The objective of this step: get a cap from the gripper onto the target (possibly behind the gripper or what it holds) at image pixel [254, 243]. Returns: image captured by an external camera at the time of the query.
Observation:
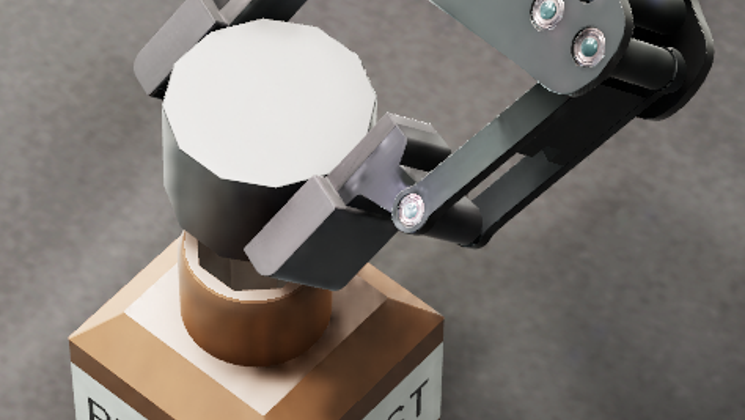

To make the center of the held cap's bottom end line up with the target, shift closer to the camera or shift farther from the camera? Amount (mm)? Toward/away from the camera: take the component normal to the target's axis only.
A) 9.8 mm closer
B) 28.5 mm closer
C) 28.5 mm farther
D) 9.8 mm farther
A
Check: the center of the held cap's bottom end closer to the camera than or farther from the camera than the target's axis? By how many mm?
9.8 mm farther
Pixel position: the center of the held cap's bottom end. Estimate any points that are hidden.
(268, 181)
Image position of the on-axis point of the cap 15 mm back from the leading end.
(269, 127)
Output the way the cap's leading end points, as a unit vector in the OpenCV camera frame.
[-0.02, 0.60, 0.80]
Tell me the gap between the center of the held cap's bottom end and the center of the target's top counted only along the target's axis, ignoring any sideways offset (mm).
3.9
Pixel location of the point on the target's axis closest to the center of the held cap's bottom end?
(254, 229)
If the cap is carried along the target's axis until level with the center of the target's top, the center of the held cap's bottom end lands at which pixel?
(269, 195)
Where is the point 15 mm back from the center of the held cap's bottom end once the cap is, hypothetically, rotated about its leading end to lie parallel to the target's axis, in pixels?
(267, 127)
